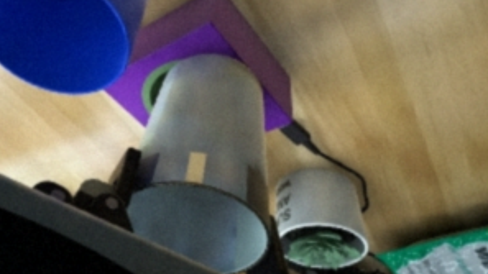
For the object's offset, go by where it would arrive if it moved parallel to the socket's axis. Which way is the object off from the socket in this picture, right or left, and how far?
Right, 8.7 mm
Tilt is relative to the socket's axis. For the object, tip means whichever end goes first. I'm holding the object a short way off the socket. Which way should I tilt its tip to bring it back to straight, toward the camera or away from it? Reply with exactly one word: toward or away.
toward
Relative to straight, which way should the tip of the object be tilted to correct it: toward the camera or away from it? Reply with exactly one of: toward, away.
toward
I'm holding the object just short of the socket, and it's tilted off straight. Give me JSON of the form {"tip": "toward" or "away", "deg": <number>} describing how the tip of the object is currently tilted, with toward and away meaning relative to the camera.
{"tip": "away", "deg": 5}
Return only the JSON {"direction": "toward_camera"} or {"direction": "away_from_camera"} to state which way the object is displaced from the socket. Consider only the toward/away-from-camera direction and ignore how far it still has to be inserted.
{"direction": "toward_camera"}
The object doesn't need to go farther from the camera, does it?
Yes, it does.
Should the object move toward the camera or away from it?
away
